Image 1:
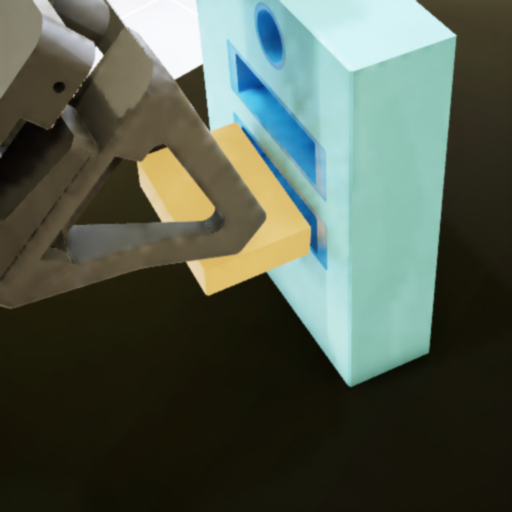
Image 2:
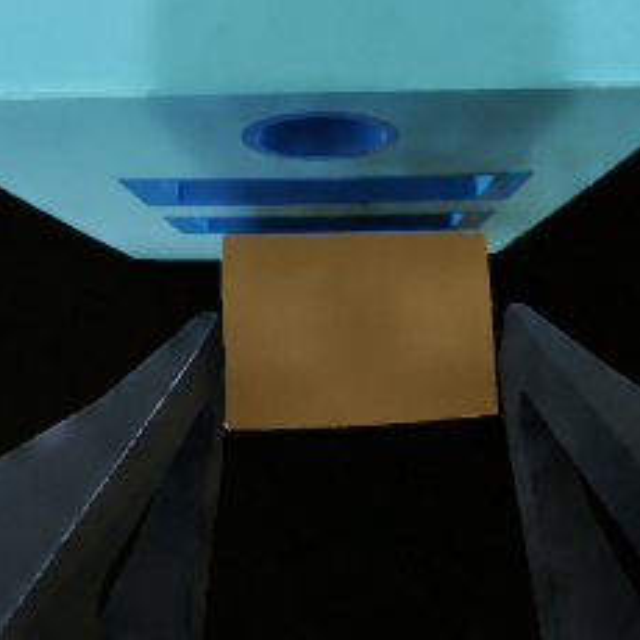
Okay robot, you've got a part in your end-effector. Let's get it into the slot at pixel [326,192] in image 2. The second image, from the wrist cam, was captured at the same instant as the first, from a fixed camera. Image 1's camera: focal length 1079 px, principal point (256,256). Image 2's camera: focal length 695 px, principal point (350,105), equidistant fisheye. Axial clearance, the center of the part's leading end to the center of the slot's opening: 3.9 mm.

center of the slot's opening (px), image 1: (274,116)
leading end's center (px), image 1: (272,185)
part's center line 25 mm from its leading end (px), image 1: (198,215)
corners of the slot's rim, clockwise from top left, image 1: (235,52), (315,143), (316,186), (238,93)
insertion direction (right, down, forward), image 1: [0.90, -0.35, 0.28]
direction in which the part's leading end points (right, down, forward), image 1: [0.89, -0.36, 0.28]
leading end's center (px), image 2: (353,238)
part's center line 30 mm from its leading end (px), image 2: (359,400)
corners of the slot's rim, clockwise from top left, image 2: (155,181), (495,175), (476,198), (178,204)
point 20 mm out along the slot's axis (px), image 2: (328,320)
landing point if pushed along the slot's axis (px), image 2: (352,218)
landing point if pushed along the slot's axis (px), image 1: (284,181)
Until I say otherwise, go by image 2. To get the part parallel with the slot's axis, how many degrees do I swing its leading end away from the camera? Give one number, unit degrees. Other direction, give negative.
0.5
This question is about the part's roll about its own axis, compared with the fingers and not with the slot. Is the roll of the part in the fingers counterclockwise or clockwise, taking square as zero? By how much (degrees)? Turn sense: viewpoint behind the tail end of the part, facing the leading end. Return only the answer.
clockwise, 9.0°
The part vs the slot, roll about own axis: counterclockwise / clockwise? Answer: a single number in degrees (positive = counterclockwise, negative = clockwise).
-8.1
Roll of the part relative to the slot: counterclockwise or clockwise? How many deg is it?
clockwise, 8.1°
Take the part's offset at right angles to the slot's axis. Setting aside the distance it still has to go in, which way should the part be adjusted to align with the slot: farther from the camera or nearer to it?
Nearer
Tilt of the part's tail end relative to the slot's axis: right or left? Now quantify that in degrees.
right, 0.8°
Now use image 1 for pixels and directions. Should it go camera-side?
Yes.
